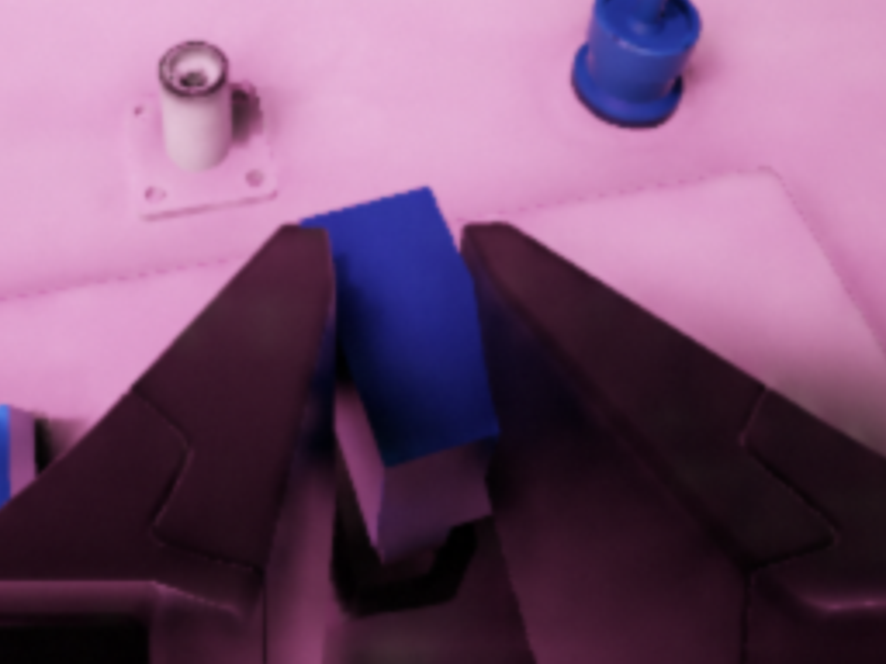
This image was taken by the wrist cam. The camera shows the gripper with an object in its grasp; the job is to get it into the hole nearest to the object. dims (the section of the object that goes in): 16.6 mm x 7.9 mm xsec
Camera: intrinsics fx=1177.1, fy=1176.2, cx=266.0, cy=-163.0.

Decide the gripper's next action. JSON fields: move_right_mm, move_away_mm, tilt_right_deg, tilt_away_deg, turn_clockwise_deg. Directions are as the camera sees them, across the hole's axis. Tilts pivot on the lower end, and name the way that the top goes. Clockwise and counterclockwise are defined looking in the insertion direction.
{"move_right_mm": -0.5, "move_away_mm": -0.5, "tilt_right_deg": 1, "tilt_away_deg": 0, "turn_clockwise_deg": 5}

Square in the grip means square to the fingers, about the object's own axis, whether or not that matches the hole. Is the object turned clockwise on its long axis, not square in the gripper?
No
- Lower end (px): (391, 458)
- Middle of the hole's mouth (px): (383, 472)
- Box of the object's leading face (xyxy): [324, 369, 456, 562]
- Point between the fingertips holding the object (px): (383, 282)
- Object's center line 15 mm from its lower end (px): (400, 382)
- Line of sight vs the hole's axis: 22°
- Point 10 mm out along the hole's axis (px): (390, 425)
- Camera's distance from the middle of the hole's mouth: 12.8 cm
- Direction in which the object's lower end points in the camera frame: [0.02, 0.77, 0.64]
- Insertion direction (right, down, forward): [0.00, 0.76, 0.65]
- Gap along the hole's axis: 2 mm
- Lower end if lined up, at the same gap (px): (385, 462)
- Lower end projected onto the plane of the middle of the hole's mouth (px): (389, 468)
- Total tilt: 1°
